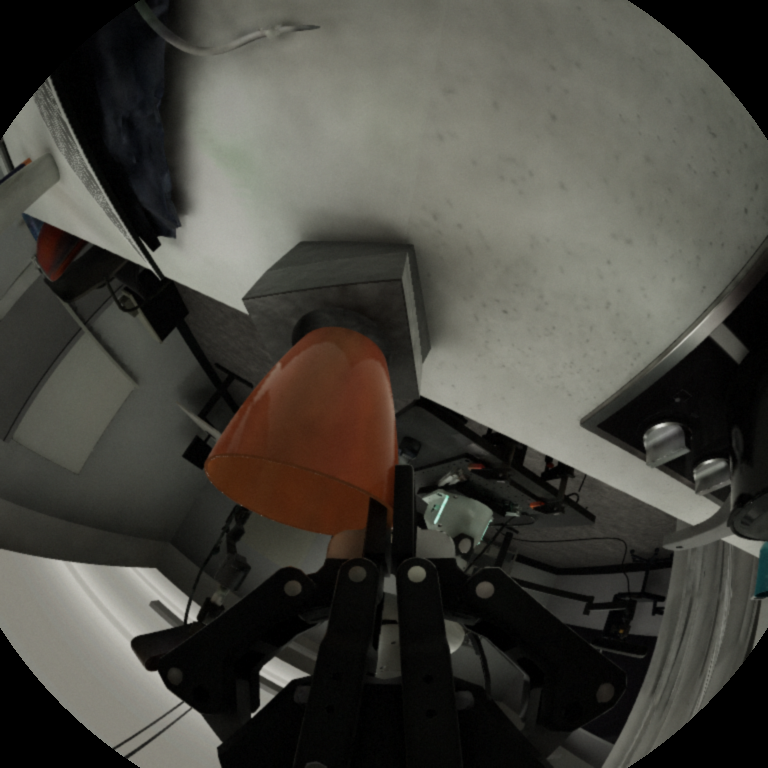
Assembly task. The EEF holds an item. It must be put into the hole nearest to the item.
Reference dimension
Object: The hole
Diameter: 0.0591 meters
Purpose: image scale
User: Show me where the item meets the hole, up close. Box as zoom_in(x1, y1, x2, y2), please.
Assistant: zoom_in(140, 270, 520, 650)
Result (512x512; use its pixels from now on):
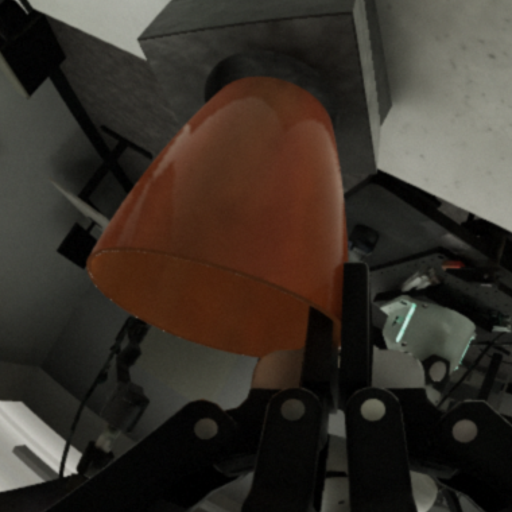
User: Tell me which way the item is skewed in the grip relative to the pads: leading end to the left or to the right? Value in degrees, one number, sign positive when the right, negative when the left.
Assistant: 6
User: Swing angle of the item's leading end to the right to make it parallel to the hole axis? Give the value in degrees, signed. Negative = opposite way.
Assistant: 0
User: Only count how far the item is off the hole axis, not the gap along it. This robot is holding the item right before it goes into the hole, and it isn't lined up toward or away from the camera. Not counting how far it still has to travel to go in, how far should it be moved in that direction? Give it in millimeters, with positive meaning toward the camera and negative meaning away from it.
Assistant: -5.5 mm
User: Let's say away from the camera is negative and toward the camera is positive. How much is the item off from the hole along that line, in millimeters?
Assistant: +5.5 mm
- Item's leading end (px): [271, 124]
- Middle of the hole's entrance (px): [269, 108]
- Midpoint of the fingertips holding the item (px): [342, 283]
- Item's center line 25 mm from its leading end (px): [255, 173]
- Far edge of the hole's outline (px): [255, 150]
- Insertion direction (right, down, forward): [0.14, -0.73, 0.67]
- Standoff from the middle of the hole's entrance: 13.9 mm
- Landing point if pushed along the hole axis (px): [279, 102]
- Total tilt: 0 deg
